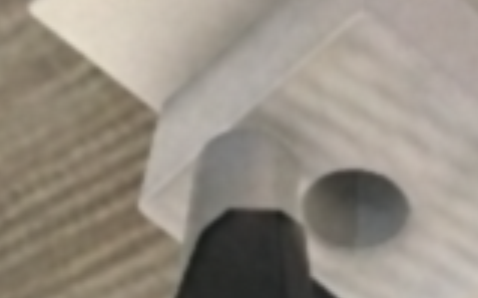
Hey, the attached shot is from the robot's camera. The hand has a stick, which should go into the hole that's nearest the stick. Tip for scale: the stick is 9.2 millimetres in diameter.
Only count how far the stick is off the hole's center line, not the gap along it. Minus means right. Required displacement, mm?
-9.9 mm
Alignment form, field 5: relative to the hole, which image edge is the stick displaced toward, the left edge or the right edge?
Left edge
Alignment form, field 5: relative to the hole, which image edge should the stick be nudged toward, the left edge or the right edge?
Right edge
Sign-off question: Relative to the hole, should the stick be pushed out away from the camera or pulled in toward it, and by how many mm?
Out away from the camera, 5.4 mm
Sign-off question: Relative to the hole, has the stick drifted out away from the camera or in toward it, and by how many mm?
In toward the camera, 5.4 mm
